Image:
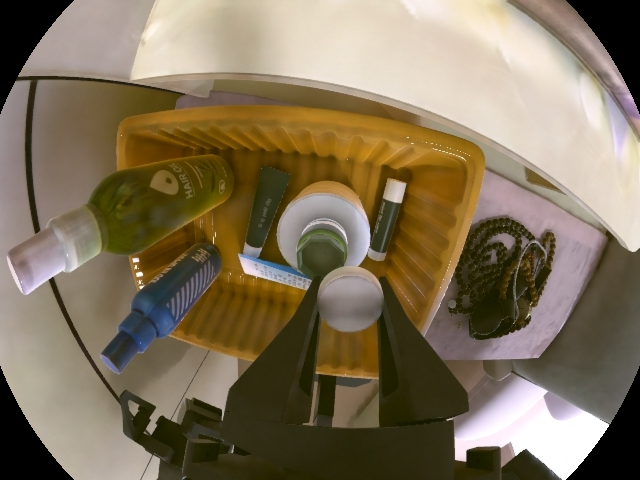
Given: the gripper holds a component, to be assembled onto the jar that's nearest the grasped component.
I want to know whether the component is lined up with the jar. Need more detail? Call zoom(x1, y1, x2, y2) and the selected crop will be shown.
zoom(280, 210, 440, 370)
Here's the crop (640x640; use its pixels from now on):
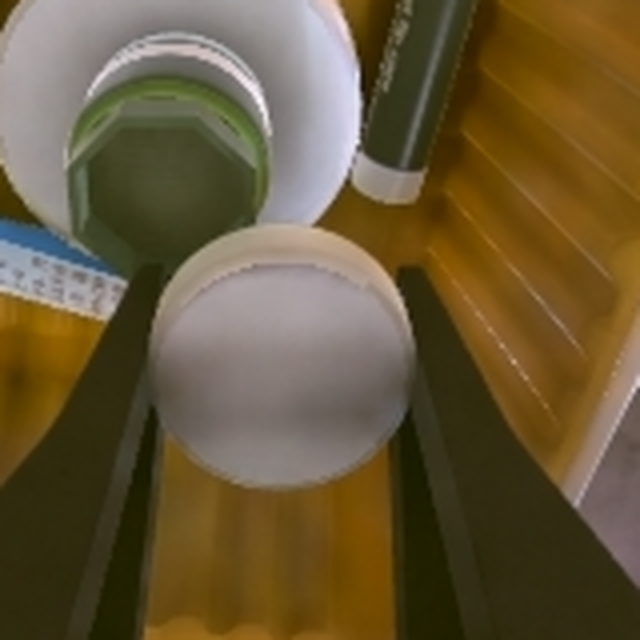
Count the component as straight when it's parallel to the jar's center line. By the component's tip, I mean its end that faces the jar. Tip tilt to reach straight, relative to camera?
11° toward the camera.
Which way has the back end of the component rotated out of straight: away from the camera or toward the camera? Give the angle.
Toward the camera, 11°
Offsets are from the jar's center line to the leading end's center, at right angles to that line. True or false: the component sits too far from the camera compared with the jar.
True
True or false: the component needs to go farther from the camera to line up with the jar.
False
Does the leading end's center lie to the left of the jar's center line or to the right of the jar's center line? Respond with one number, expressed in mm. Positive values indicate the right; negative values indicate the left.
+16.5
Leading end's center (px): [280, 345]
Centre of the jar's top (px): [161, 205]
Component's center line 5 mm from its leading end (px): [281, 362]
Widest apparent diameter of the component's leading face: 256 px
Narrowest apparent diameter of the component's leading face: 233 px
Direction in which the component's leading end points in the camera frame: [0.10, -0.19, 0.98]
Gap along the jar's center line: 14.2 mm
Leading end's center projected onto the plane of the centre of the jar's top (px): [278, 285]
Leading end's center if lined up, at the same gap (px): [150, 259]
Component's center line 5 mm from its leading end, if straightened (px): [281, 369]
